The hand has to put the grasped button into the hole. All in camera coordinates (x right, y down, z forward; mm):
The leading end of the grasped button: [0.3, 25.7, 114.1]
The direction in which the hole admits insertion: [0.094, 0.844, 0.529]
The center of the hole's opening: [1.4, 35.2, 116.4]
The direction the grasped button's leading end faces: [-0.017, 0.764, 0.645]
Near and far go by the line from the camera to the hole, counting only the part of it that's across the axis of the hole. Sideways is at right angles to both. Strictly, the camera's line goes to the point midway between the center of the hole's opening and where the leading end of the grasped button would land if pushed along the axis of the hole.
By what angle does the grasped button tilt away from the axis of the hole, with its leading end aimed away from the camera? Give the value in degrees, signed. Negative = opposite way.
+9

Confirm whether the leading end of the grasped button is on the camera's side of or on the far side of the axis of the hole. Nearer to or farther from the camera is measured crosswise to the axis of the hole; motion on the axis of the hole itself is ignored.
Far side

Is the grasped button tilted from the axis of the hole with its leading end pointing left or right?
Left
